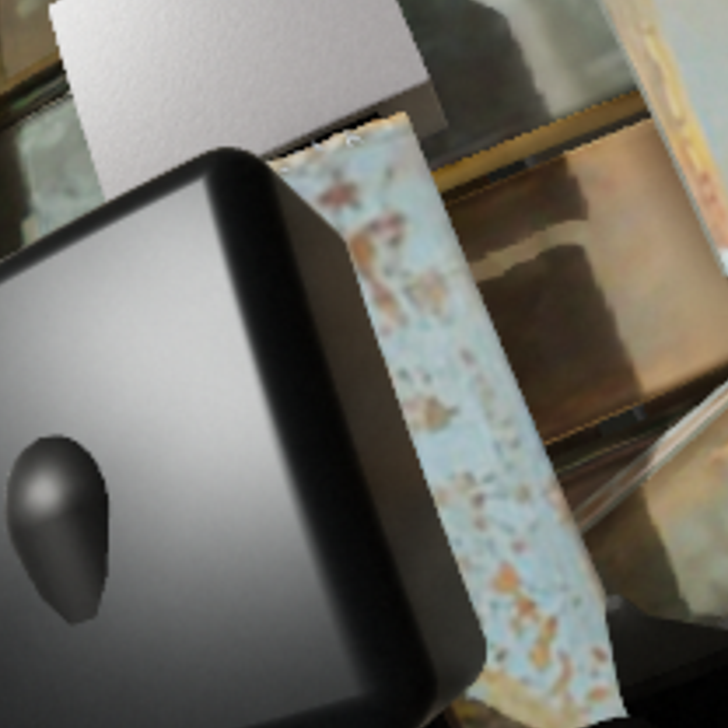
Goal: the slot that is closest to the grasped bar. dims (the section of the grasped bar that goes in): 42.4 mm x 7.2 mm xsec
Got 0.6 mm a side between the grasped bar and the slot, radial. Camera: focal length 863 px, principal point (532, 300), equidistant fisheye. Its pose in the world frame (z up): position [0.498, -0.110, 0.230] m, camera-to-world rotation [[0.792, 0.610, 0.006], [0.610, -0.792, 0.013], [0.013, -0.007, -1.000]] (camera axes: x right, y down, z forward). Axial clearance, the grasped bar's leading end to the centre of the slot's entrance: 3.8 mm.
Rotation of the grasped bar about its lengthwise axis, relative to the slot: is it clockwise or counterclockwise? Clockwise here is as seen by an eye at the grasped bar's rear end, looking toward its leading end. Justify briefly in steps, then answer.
Across its leading end, its midline runs from (219, 184) to (403, 110)
Matched to the slot, that would run from (222, 186) to (402, 106)
So it's rolled about 8° clockwise
Answer: clockwise
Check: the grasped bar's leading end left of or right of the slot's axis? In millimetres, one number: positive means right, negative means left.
+4.4
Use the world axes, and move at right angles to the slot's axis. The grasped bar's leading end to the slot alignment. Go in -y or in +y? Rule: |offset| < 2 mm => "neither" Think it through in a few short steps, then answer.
Move right ≈ -4.4 mm, along [0.48, 0.86, -0.17]
Move away from the camera ≈ 14.4 mm, along [-0.08, -0.15, -0.99]
y: -4.4 × 0.86 + 14.4 × -0.15 = -5.9 mm
Answer: -y
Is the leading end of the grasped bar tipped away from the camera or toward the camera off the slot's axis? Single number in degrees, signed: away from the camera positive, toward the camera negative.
0
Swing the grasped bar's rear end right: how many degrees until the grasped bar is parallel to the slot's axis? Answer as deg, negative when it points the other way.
+1
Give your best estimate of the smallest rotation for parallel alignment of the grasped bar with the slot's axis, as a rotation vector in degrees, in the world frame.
[0, 0, 1]
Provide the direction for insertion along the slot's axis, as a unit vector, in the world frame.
[-0.87, 0.49, 0.00]
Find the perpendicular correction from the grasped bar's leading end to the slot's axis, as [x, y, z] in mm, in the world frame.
[-3.3, -5.9, -13.4]
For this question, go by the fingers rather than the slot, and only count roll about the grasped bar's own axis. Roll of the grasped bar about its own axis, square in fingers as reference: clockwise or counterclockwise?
clockwise
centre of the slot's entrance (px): (292, 154)
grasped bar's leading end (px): (310, 146)
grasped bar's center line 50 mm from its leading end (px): (397, 366)
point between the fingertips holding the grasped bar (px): (527, 654)
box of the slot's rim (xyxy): [204, 113, 381, 194]
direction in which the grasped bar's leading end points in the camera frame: [-0.38, -0.92, 0.01]
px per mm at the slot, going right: 4.4
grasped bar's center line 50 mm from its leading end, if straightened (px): (401, 365)
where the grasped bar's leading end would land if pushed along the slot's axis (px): (304, 130)
